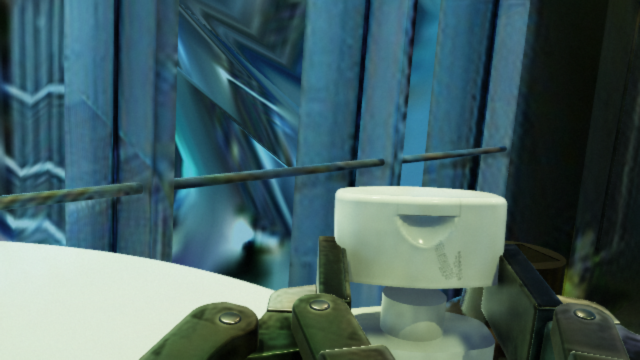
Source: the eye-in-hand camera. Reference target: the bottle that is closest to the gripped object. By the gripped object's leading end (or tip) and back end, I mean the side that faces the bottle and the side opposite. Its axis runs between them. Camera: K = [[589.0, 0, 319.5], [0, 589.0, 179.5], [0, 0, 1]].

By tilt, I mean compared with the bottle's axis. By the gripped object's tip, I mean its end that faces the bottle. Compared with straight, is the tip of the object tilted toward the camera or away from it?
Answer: The tip is tilted 5° toward the camera.
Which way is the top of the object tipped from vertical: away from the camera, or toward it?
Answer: away
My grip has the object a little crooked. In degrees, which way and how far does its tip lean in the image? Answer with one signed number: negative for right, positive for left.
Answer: -2°
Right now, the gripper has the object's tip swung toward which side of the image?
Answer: Right
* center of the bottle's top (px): (414, 293)
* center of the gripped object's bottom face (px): (415, 274)
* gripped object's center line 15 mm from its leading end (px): (418, 221)
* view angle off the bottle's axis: 70°
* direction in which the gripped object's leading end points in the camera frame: [-0.03, 1.00, 0.09]
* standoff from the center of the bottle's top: 5.6 mm
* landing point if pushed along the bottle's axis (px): (413, 293)
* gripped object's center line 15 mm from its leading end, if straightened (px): (420, 222)
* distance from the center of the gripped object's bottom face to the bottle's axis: 0.4 mm
